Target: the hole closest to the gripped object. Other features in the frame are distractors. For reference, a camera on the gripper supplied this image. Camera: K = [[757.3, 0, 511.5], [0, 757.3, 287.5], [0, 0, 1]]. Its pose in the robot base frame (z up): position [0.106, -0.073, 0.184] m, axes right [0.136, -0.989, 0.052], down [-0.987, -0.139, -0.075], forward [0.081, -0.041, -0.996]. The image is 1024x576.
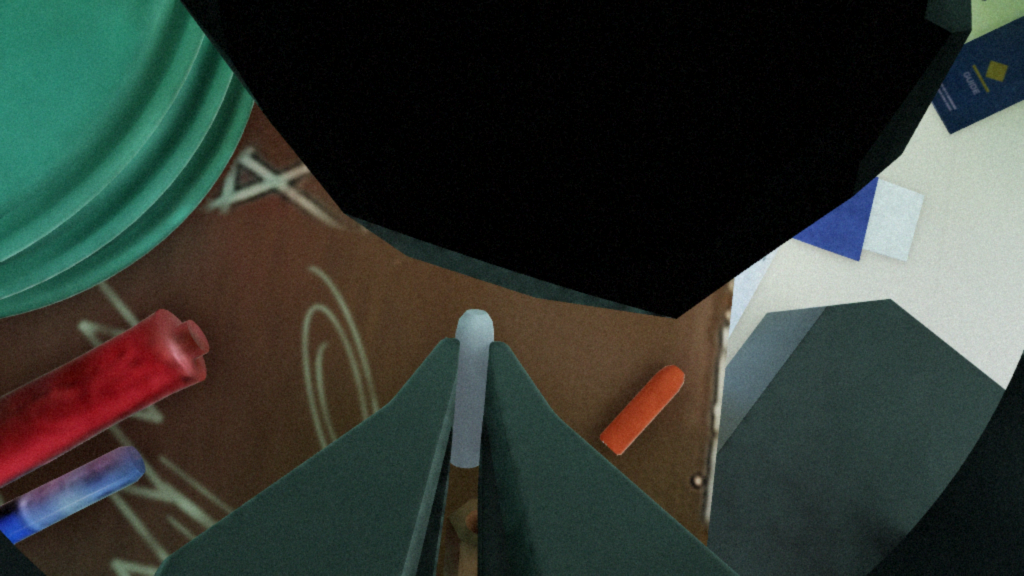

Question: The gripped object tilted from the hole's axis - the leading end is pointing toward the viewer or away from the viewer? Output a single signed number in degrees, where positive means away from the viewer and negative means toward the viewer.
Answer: -7.3
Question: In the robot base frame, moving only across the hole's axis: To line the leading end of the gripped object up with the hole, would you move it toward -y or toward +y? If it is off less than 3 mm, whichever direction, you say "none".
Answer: -y
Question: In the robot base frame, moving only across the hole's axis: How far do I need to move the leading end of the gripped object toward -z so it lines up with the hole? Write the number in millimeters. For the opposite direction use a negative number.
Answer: -5.5
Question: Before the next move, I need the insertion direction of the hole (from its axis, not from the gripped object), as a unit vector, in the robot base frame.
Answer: [-0.90, -0.06, -0.43]
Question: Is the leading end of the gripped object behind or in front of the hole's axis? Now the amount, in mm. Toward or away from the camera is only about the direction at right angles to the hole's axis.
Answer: Behind, 6.0 mm
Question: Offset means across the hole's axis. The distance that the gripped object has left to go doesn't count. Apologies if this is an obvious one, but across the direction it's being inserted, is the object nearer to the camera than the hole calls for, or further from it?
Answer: further
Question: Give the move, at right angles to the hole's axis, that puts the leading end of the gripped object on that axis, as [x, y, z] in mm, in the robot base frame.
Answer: [-2.3, -4.7, 5.5]
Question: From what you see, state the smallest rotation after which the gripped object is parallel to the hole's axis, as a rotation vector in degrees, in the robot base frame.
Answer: [0, -7, 0]
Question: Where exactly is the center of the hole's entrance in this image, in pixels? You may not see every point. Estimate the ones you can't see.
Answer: [486, 521]
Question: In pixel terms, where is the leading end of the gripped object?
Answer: [465, 460]
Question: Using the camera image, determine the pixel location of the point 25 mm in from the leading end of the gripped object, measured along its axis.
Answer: [475, 328]
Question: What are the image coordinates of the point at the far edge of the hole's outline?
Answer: [487, 508]
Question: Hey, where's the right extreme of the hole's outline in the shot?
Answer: [507, 523]
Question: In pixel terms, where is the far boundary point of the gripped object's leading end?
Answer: [466, 452]
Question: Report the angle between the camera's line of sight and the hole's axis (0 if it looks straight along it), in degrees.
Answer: 51.7 deg
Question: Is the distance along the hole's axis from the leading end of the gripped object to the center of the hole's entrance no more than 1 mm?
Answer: No
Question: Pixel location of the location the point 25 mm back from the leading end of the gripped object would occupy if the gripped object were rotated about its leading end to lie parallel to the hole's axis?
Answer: [474, 335]
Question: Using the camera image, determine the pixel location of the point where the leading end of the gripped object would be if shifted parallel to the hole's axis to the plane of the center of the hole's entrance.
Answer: [462, 499]
